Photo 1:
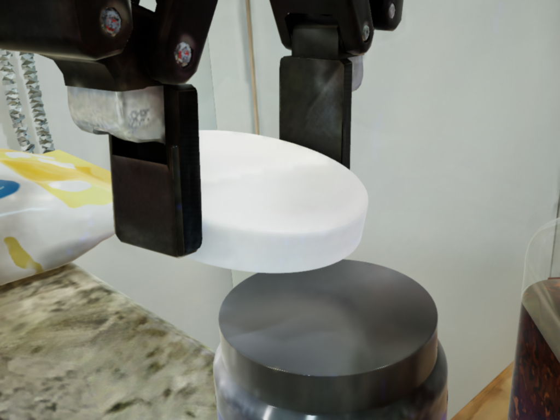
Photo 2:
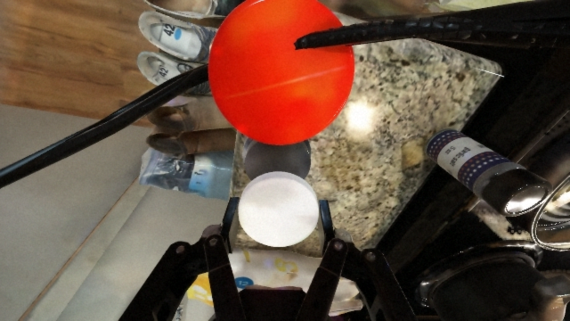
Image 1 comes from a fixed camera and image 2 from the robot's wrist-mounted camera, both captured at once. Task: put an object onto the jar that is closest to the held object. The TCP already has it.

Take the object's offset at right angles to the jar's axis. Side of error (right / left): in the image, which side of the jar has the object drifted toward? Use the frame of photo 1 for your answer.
Left
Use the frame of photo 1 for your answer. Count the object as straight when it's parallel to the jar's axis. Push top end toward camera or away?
away
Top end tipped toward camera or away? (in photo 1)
toward
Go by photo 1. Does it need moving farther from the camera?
No.
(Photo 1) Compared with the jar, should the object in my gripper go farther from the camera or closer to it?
It should go closer to the camera.
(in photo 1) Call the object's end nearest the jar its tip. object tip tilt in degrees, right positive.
-13
